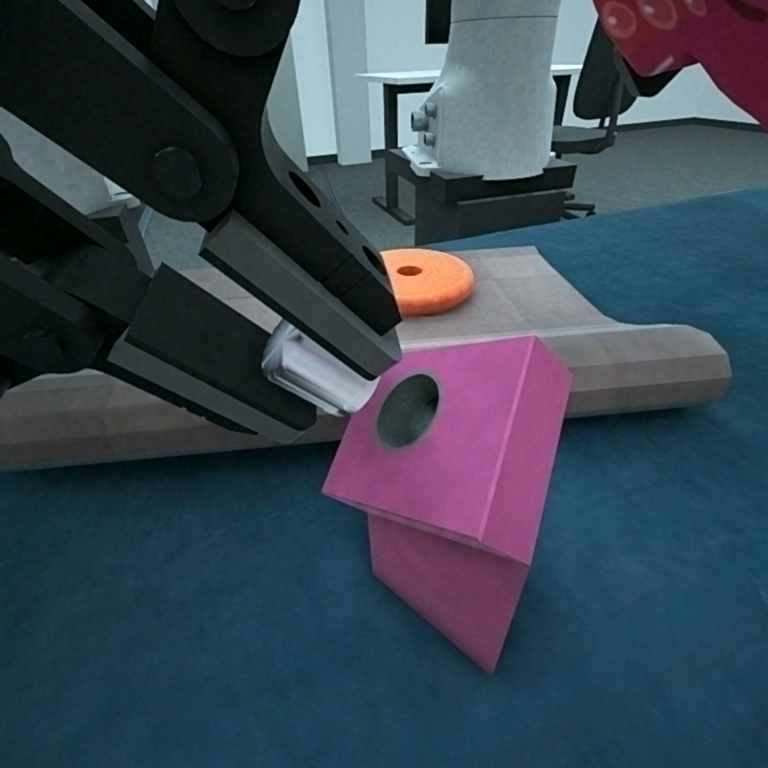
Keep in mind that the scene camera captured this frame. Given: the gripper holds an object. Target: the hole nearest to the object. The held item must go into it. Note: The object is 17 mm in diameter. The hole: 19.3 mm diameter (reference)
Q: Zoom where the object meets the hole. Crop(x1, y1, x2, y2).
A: crop(210, 280, 500, 570)
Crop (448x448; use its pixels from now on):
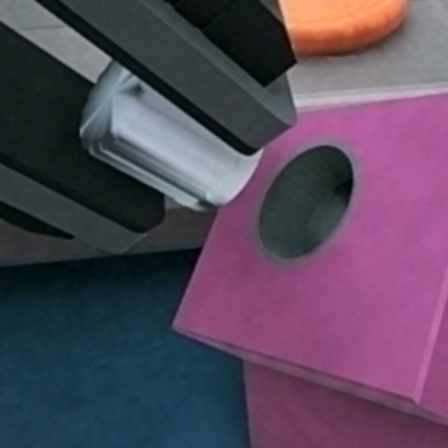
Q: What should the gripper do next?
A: Swing the object's back end 3 degrees up in the image and 3 degrees away from the camera, pivoting on its leading end. Move the object 0.9 mm up in the image and 1.3 mm away from the camera. Then slide it straight in.
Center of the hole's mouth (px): (303, 200)
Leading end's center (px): (222, 154)
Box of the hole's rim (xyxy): [258, 145, 353, 258]
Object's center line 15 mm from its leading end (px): (132, 104)
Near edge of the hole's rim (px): (339, 223)
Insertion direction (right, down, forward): [0.69, 0.47, 0.55]
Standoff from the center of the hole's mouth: 17.3 mm
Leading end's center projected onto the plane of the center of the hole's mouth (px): (305, 208)
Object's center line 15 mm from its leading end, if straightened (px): (134, 97)
